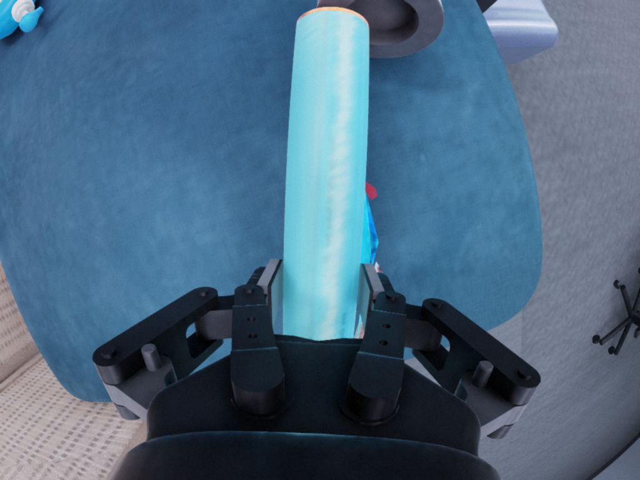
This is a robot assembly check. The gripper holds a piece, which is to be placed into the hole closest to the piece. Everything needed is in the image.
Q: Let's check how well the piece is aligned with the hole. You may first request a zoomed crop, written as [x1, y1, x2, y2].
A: [70, 0, 460, 390]
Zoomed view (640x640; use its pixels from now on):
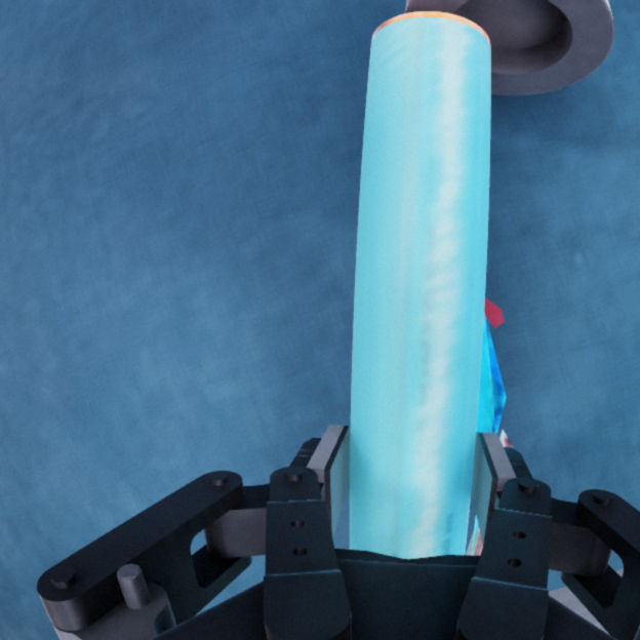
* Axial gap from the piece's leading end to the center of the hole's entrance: 7 mm
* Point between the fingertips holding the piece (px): [411, 461]
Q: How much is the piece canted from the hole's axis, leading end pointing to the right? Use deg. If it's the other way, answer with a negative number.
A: 0.8
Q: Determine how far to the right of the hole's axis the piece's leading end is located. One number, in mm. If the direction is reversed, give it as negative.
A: -28
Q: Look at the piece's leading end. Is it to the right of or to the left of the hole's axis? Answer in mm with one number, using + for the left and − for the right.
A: 28
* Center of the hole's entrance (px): [509, 36]
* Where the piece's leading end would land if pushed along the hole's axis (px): [431, 30]
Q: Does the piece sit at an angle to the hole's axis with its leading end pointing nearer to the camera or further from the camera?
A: Nearer
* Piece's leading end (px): [431, 42]
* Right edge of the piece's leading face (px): [490, 44]
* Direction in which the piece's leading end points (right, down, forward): [0.05, -0.98, -0.17]
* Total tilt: 11.6°
